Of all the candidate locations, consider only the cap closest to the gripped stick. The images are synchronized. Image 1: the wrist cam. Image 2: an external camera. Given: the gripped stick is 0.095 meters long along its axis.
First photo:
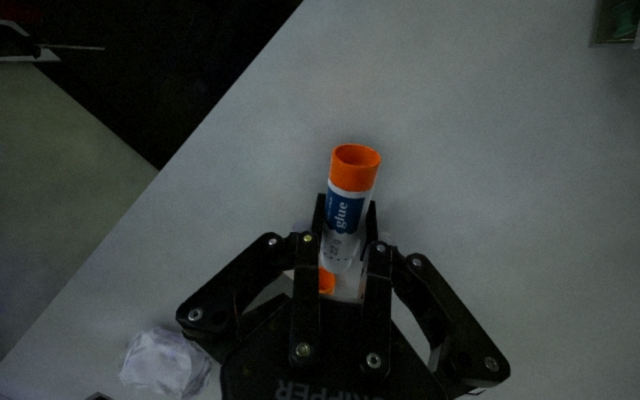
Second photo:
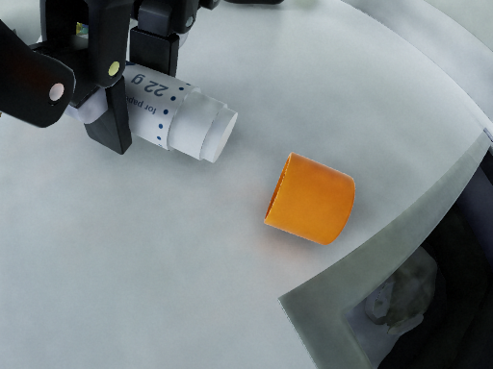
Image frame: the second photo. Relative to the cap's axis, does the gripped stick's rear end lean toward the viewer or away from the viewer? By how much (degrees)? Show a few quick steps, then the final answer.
Leading end at (225, 137)
30 mm back along its center line: (158, 108)
If it were straight, that would be at (159, 115)
The difference has a component of 4.2 px toward the viewer
At about 1.2 px/mm, that's 4.2 / 1.2 = 3.5 mm
Its rear end leans asin(3.5 / 30) = 7° that way, so its leading end points away from the viewer
So: toward, 7 degrees

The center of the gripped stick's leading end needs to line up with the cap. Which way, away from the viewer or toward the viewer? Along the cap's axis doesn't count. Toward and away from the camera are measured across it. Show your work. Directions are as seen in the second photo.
The second photo: leading end at (225, 137), cap at (277, 187)
The first photo: leading end at (335, 262), cap at (319, 278)
Let g be the gap along the axis, d the offset away from the second photo's camera, and s the offset downward in the second photo
s ≈ -10.2 mm
In the second photo it looks 25.0 mm out along the axis: 1.0 g + 0.05 d = 25.0
In the first photo it looks 10.0 mm across the axis (right is positive): 0.61 d - 0.79 s = 10.0
Solving: g = 24.8 mm, d = 3.2 mm
So: toward

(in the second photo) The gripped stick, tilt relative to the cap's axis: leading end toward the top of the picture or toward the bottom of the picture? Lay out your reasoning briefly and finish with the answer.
Leading end at (225, 137)
30 mm back along its center line: (158, 108)
If it were straight, that would be at (159, 115)
The difference has a component of 6.3 px toward the top of the picture
At about 2.44 px/mm, that's 6.3 / 2.44 = 2.6 mm
Its rear end leans asin(2.6 / 30) = 5° that way, so its leading end points toward the bottom of the picture
So: down
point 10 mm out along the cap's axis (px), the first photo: (321, 270)
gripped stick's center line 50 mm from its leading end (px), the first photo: (344, 215)
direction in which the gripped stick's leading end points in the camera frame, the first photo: [-0.09, 0.78, 0.62]
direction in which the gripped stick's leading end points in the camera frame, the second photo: [0.90, 0.43, 0.05]
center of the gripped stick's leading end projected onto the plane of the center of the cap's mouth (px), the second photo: (287, 161)
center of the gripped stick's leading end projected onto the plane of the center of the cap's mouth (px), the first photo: (331, 284)

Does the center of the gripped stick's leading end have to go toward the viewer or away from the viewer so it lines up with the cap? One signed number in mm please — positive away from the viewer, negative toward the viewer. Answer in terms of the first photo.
3.5

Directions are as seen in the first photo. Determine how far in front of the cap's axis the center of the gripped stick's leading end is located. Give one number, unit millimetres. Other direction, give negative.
3.5
